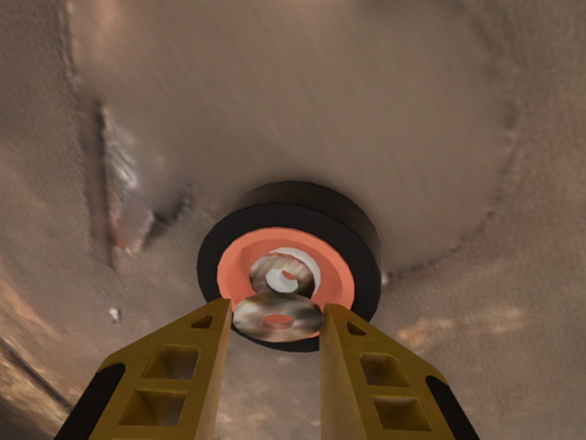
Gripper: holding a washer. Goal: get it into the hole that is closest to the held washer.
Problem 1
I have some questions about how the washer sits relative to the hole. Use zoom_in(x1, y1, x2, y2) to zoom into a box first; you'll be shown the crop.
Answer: zoom_in(150, 160, 410, 420)
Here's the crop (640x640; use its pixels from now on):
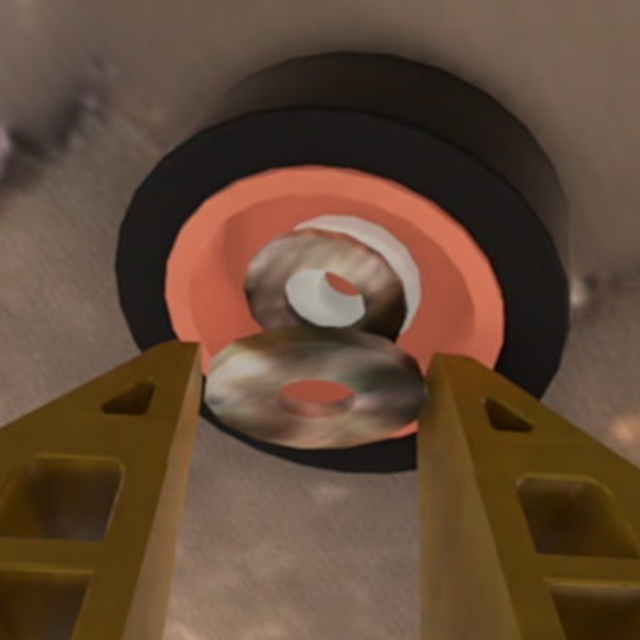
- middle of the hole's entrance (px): (326, 317)
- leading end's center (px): (316, 384)
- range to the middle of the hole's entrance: 12.5 cm
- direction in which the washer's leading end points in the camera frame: [0.00, -0.71, 0.70]
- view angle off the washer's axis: 61°
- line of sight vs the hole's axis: 44°
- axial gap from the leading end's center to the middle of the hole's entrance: 11.9 mm
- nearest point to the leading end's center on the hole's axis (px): (303, 374)
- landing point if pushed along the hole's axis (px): (337, 326)
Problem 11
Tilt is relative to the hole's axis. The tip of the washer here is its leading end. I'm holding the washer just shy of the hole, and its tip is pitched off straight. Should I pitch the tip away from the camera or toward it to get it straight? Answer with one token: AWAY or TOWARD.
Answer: AWAY
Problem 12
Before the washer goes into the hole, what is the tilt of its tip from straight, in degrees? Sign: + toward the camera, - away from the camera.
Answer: +12°
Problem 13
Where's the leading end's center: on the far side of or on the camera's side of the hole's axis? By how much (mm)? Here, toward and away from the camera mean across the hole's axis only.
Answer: 0.9 mm to the far side
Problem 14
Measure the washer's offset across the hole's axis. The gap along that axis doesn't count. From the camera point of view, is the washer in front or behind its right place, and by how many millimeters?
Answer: Behind, 0.9 mm
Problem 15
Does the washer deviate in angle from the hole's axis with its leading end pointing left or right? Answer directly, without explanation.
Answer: left
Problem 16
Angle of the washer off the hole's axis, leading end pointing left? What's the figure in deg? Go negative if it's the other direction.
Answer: 17
